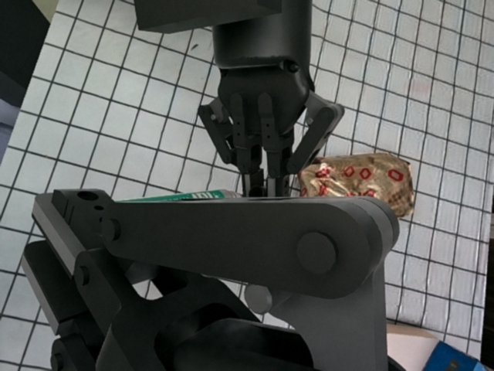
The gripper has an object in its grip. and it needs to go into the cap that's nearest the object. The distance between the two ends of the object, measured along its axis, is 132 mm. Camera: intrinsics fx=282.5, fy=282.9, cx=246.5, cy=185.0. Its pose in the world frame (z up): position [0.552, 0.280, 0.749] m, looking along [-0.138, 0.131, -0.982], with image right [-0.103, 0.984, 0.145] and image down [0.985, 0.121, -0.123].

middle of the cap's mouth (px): (255, 193)
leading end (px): (244, 196)
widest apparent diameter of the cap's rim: 15 px
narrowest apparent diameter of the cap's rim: 13 px
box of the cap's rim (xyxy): [249, 186, 262, 201]
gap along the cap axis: 27.1 mm
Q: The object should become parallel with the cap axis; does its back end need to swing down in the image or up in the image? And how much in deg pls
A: Can't tell exactly from this view: somewhere between 41° up and 21° down. A closer look or another angle would help.
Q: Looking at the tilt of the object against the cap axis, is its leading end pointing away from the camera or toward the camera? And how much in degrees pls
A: Hard to tell from this view: somewhere between 42° toward and 19° away. I'd look again from closer, or from another side.
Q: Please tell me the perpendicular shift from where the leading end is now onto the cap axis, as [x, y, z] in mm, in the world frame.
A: [-4.9, -4.4, -3.3]
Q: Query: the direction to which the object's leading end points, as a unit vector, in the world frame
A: [-0.22, 0.61, -0.76]
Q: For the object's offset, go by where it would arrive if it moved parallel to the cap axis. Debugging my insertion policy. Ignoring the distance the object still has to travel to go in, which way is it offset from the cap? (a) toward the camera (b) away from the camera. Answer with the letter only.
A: a
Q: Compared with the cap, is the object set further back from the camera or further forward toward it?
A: Further forward
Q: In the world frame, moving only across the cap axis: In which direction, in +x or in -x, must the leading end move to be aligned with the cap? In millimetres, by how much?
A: -x, 4.9 mm
